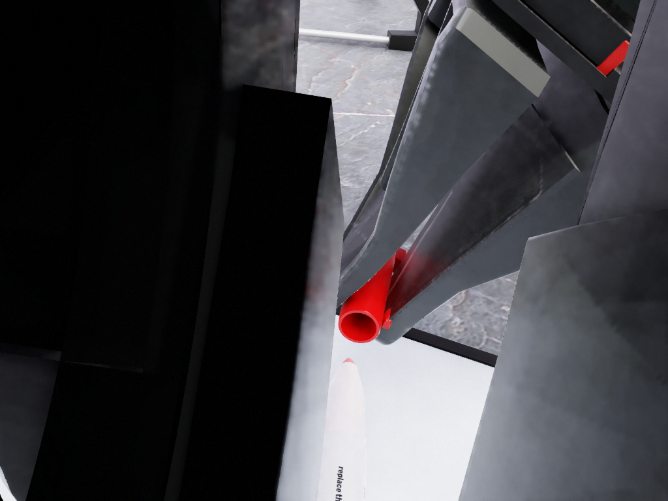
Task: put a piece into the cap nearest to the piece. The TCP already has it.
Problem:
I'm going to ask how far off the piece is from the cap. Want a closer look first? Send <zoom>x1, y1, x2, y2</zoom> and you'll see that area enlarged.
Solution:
<zoom>260, 251, 510, 501</zoom>
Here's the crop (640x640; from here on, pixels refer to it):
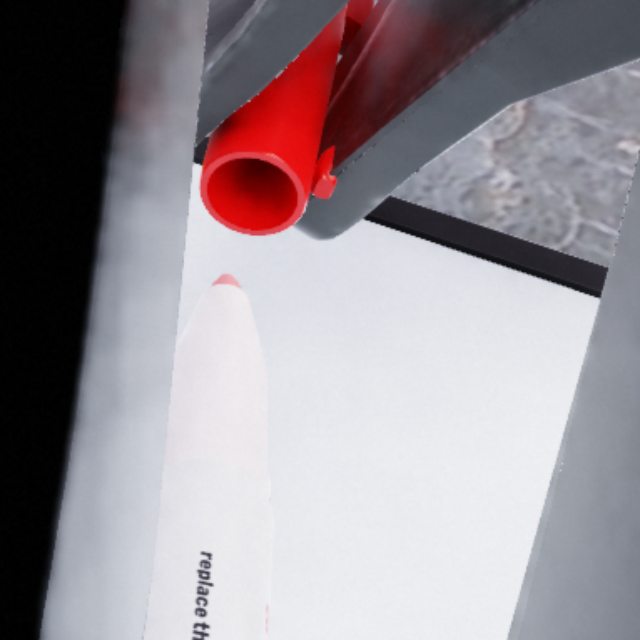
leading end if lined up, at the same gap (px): (228, 294)

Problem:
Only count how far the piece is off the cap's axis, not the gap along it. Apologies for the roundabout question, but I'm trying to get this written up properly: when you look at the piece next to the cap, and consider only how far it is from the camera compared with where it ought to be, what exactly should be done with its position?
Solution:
Move it farther from the camera
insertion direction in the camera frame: [0.18, -0.54, 0.83]
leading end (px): (227, 279)
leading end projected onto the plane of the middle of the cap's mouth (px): (251, 179)

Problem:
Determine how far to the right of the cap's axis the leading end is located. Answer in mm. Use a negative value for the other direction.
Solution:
-0.4

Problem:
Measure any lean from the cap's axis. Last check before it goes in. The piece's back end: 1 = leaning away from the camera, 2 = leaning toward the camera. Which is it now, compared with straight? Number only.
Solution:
2
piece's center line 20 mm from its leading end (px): (214, 412)

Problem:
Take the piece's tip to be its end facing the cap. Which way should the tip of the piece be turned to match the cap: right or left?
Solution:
Right

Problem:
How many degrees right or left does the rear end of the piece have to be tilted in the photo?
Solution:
4° left.
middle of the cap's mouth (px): (252, 194)
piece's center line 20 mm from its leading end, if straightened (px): (187, 448)
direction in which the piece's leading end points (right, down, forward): [0.07, -0.37, 0.93]
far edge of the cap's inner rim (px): (244, 228)
